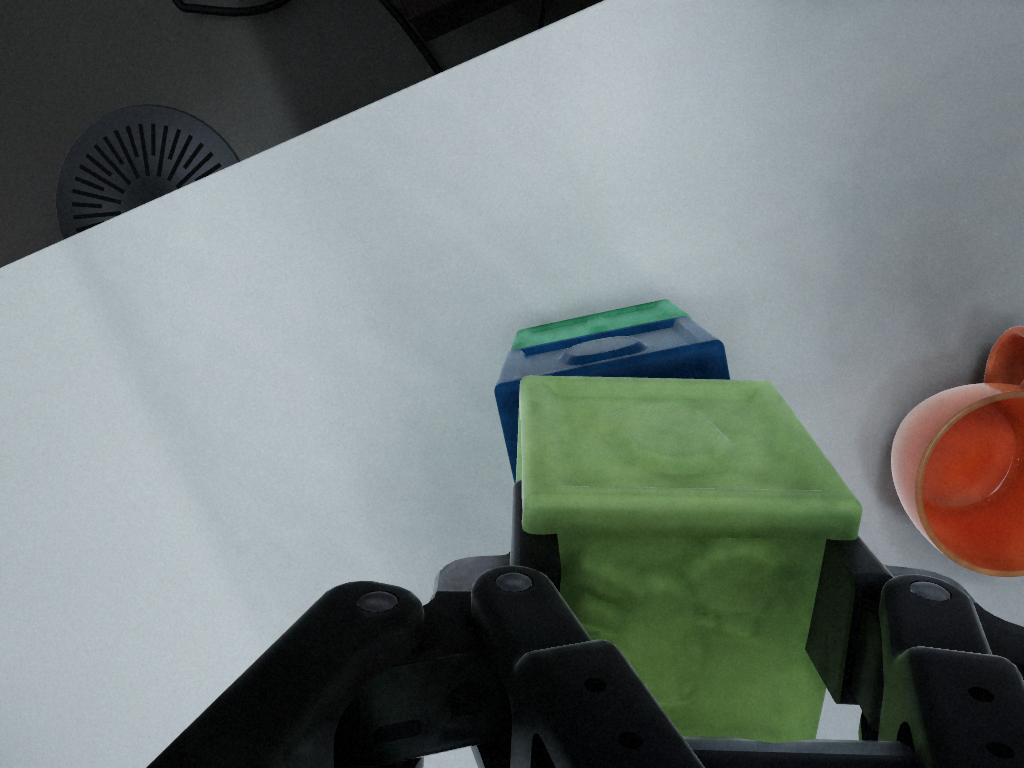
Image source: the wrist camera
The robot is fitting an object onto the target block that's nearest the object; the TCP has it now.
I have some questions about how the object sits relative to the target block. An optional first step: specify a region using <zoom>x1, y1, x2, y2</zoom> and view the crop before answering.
<zoom>390, 230, 820, 660</zoom>
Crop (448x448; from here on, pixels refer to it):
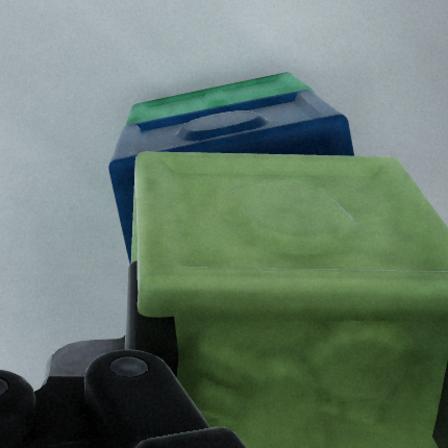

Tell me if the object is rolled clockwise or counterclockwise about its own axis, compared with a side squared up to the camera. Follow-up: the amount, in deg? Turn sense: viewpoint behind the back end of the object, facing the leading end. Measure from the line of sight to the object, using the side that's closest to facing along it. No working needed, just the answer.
18° clockwise

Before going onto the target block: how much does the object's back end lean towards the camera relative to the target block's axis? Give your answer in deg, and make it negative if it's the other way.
-12

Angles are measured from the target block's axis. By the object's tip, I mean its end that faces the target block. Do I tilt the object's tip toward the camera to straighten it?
No.

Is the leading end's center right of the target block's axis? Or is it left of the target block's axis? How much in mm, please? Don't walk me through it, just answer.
0.8 mm right

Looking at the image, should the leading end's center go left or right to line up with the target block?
left

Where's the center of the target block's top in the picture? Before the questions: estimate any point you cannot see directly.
(249, 255)

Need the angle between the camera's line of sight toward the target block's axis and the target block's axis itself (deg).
17

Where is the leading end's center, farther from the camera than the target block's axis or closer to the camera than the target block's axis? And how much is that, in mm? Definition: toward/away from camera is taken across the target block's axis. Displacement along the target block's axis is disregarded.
0.3 mm farther

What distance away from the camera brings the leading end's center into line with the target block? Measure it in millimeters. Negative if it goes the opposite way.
-0.3

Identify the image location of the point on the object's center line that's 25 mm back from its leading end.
(273, 331)

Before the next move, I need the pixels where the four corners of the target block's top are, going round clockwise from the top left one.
(106, 162), (348, 113), (388, 347), (156, 388)

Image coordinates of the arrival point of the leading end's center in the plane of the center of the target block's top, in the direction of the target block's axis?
(252, 256)

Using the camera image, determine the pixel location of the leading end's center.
(256, 267)

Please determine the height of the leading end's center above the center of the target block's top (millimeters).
8.6

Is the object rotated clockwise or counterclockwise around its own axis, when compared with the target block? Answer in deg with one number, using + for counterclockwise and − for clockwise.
-14

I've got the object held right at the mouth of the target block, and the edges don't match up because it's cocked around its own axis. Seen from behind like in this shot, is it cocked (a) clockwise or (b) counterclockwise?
a
